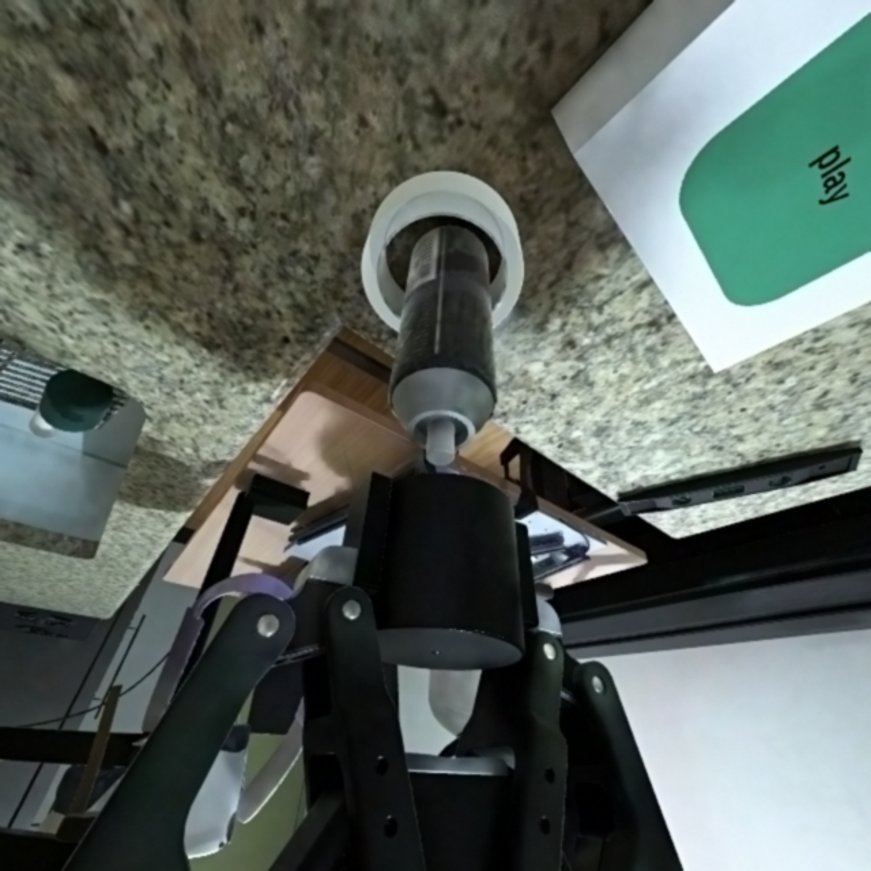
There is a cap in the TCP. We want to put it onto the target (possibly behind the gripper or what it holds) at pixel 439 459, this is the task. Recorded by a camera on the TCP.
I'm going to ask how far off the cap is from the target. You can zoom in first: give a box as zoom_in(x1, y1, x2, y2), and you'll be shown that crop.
zoom_in(320, 390, 580, 650)
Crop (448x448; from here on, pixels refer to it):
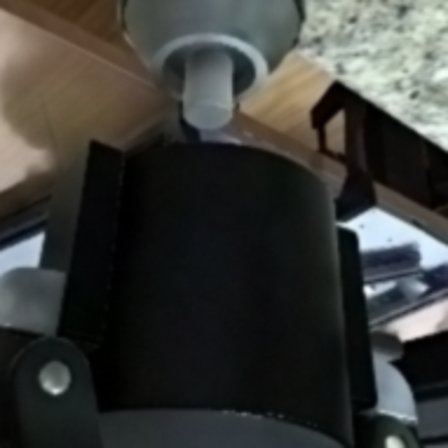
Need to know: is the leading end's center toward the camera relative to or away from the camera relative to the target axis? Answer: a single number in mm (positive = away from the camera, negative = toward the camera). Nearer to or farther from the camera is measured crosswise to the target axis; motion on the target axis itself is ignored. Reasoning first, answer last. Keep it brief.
Leading end at [213, 210], target at [206, 117]
Gap along the axis ≈ 25.9 mm
Pushed straight on, it lands at [217, 112]
Its miss has a component of 6.3 px toward the camera
Scale that way ≈ 2.38 px/mm
Offset = 6.3 / 2.38 = 2.6 mm
Answer: -2.6
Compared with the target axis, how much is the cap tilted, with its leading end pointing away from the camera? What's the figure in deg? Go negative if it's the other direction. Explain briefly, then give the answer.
If it were straight, the cap would be seen about 63° from end-on
It's seen about 60° from end-on
Its rear end leans 63 - 60 = 3° toward the camera, so its leading end points away from the camera
Answer: 3
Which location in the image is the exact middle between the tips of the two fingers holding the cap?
[209, 198]
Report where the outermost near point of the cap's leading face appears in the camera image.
[217, 140]
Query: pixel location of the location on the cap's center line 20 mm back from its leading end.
[208, 300]
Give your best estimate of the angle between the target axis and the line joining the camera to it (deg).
55
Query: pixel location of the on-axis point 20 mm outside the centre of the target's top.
[203, 191]
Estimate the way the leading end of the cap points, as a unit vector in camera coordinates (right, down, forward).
[0.06, -0.75, 0.66]
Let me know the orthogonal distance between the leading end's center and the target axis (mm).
3.6
